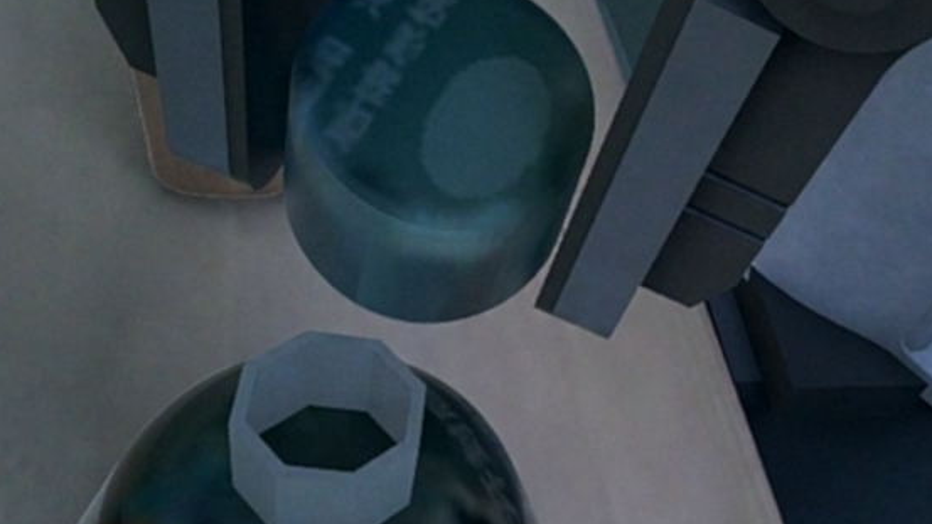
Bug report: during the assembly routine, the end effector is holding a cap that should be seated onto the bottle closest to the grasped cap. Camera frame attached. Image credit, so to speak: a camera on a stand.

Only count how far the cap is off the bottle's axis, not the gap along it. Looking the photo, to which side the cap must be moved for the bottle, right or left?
Left
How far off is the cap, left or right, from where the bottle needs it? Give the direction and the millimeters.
7.0 mm right
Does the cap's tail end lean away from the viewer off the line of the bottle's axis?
no
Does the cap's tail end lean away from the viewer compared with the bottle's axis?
no
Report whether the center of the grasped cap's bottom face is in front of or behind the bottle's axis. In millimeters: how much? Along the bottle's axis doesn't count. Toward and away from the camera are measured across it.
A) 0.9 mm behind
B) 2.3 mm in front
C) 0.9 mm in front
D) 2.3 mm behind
D
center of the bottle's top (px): [331, 403]
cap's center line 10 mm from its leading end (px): [440, 132]
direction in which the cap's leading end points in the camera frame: [-0.27, 0.39, 0.88]
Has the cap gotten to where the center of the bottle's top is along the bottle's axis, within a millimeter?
no
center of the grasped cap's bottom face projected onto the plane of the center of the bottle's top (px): [402, 391]
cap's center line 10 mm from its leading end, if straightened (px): [440, 107]
